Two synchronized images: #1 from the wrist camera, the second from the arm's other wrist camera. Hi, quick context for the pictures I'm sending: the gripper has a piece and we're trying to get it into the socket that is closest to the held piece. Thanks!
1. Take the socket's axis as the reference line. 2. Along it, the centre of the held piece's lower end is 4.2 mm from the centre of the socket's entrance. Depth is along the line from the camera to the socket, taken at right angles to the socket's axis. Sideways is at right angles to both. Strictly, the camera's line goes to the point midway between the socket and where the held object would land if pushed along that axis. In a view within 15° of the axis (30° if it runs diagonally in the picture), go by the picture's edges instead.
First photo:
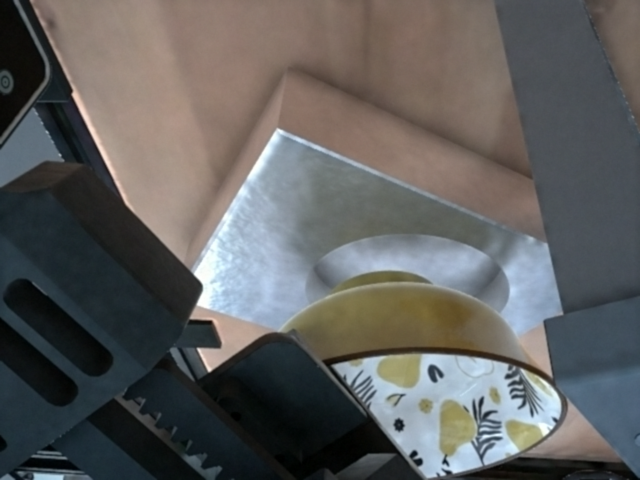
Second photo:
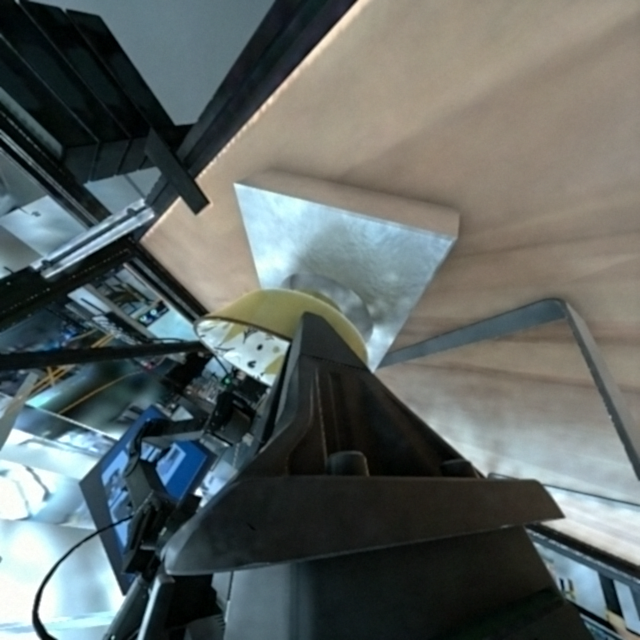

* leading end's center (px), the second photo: [314, 311]
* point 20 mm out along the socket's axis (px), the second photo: [311, 334]
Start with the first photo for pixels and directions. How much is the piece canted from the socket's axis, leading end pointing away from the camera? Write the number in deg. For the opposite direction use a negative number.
1.7
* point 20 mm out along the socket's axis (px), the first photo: [405, 337]
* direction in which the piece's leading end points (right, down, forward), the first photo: [-0.04, -0.77, 0.64]
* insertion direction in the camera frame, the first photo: [0.08, -0.79, 0.61]
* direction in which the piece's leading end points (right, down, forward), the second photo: [0.36, -0.78, 0.52]
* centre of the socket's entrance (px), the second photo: [322, 316]
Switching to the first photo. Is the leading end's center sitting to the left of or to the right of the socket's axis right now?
left
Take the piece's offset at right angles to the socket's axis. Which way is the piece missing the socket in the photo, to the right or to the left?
It's missing it to the left.
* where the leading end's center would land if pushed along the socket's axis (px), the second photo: [316, 307]
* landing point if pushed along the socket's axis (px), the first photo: [381, 295]
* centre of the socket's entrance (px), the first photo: [405, 296]
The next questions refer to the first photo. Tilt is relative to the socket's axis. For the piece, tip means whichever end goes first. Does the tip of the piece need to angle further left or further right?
Further right
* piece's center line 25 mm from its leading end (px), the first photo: [388, 356]
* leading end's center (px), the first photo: [381, 304]
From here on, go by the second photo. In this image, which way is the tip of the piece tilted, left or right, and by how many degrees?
Left, 6.5 degrees
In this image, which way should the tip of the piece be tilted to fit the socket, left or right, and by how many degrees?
Right, 6.5 degrees
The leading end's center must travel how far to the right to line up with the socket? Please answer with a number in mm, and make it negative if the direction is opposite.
7.7
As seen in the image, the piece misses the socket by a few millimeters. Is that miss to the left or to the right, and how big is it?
To the left, 7.7 mm
